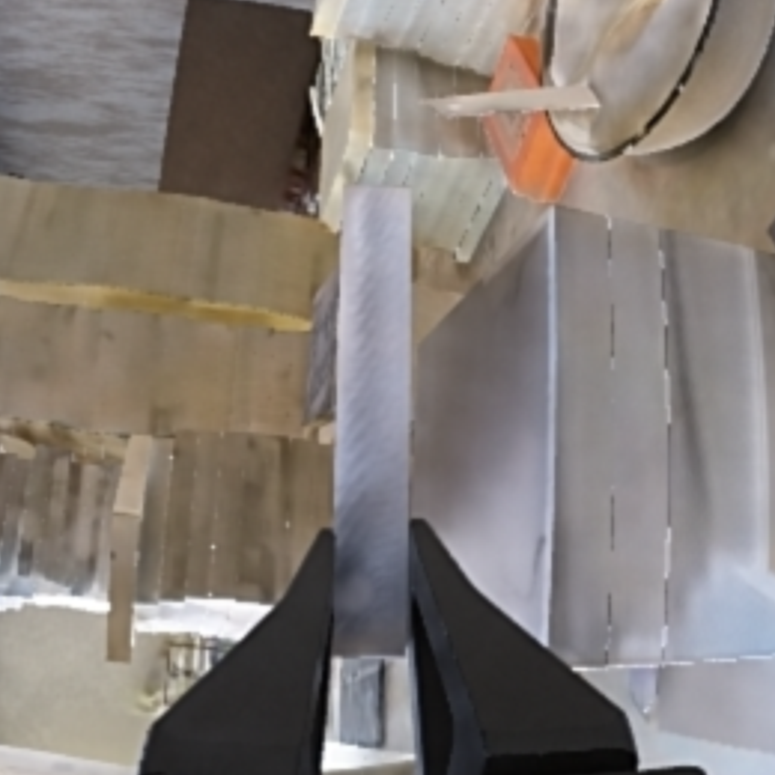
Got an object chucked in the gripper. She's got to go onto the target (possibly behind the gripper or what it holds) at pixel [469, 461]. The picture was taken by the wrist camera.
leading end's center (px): (393, 437)
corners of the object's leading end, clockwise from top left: (410, 176), (405, 657), (380, 613), (385, 305)
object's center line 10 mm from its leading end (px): (355, 436)
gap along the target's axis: 21.4 mm
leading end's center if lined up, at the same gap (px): (392, 454)
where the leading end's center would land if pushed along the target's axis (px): (470, 444)
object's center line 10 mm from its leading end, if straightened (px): (356, 433)
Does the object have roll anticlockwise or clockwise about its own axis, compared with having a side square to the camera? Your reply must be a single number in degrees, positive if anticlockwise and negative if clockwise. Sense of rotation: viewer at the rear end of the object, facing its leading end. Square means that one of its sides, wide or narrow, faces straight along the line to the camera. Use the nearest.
7
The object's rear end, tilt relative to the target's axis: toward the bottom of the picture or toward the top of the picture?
down
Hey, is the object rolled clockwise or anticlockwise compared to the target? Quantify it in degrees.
clockwise, 3°
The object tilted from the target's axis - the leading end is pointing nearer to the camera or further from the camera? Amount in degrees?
nearer, 11°
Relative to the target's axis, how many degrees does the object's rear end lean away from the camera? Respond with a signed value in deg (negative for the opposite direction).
11
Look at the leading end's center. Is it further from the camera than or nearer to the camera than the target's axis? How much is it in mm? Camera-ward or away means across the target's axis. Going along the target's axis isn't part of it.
Hard to tell from this view: probably between 3.0 mm nearer and 8.0 mm further. A closer look or another angle would help.
